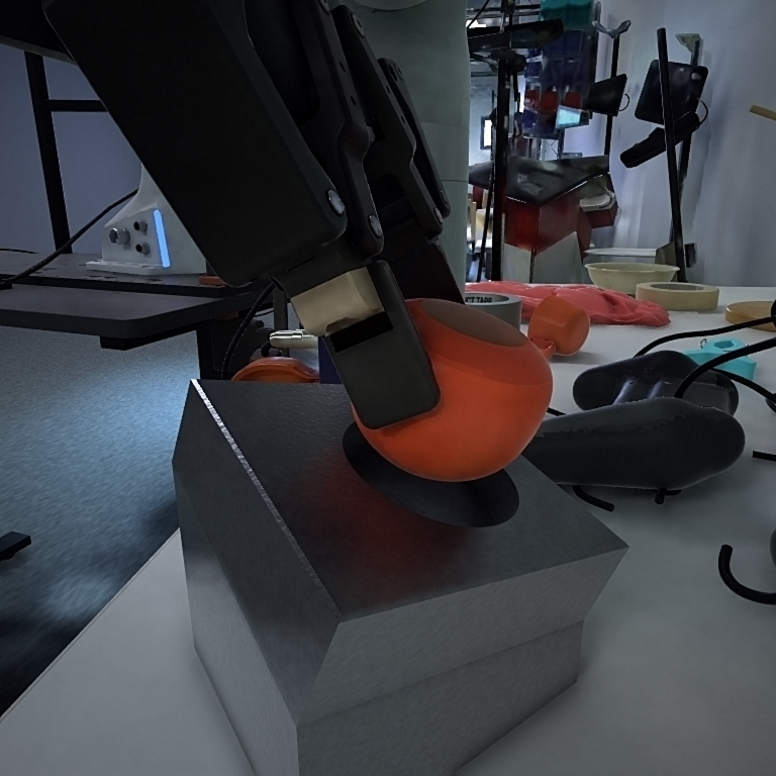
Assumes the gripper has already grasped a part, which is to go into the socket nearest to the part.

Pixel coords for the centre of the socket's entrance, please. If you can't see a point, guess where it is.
(431, 464)
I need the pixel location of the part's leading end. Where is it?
(421, 451)
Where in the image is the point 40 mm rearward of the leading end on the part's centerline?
(466, 332)
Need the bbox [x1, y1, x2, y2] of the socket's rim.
[342, 415, 519, 526]
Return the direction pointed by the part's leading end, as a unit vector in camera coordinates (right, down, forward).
[-0.30, 0.87, 0.39]
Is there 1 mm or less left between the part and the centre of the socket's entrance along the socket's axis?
yes
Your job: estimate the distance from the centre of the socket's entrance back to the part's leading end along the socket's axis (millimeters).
0.7 mm
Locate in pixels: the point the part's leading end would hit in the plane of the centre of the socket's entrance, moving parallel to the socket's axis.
(420, 453)
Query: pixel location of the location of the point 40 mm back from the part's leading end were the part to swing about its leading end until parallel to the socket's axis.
(470, 333)
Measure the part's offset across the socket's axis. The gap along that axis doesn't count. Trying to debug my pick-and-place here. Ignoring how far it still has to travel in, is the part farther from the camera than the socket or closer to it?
Farther
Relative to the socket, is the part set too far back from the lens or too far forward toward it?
Too far back from the lens, 4.1 mm.
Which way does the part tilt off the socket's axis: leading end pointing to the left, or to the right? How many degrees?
right, 1°
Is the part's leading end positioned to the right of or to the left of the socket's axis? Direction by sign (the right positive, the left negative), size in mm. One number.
-4.5
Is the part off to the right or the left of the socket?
It's off to the left.
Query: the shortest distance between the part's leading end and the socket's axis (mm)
6.1 mm
